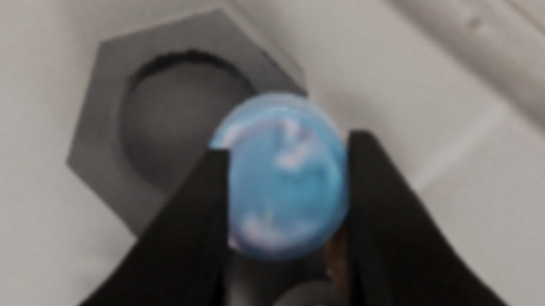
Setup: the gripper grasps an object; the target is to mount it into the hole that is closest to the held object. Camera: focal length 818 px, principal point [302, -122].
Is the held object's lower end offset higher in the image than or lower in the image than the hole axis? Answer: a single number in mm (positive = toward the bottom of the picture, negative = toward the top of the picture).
+3.2
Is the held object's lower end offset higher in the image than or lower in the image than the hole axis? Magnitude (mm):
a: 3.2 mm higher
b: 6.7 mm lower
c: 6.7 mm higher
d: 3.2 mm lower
d
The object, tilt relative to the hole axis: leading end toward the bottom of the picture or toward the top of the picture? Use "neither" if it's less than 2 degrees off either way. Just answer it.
neither
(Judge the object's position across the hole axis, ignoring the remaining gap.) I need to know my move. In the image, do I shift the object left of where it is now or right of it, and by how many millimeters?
Left of it, 13.4 mm
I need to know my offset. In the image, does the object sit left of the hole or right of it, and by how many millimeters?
Right of it, 13.4 mm
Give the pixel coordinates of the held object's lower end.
[278, 160]
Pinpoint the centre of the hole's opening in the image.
[187, 130]
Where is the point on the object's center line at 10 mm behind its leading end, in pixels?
[276, 179]
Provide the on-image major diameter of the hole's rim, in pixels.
162
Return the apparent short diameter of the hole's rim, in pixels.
157
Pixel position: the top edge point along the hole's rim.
[188, 50]
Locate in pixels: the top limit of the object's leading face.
[278, 91]
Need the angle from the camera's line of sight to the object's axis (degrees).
13
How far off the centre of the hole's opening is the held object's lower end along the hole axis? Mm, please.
Can't tell exactly when looking along the axis: probably 1 to 14 mm. A look from the side would settle it.
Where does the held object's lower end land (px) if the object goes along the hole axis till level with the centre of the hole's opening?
[278, 152]
